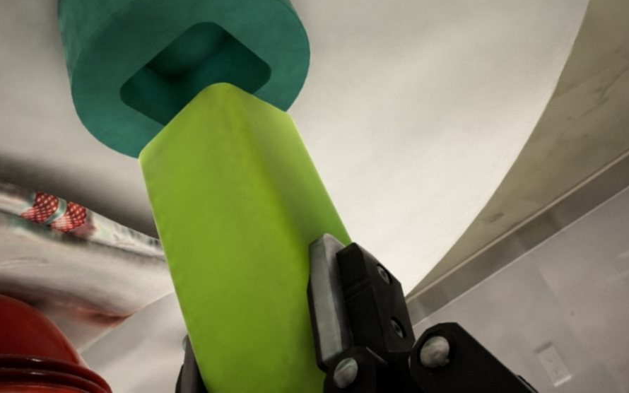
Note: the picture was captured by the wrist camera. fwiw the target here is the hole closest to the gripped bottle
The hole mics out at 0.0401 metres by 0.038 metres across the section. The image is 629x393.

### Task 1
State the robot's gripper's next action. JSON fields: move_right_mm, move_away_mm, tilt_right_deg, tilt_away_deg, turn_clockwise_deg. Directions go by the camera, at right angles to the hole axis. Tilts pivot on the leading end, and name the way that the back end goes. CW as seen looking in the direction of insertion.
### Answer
{"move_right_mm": 0.1, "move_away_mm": -1.5, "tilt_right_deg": -1, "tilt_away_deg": 0, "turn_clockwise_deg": 7}
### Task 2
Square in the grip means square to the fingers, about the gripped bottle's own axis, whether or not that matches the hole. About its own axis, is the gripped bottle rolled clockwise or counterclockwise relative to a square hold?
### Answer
counterclockwise
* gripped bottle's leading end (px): (217,139)
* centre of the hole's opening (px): (198,83)
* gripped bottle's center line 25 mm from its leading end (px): (240,203)
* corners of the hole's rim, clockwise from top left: (109,95), (205,13), (279,73), (192,142)
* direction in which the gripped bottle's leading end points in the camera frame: [-0.34, -0.75, 0.57]
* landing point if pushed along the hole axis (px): (198,87)
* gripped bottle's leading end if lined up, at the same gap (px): (216,136)
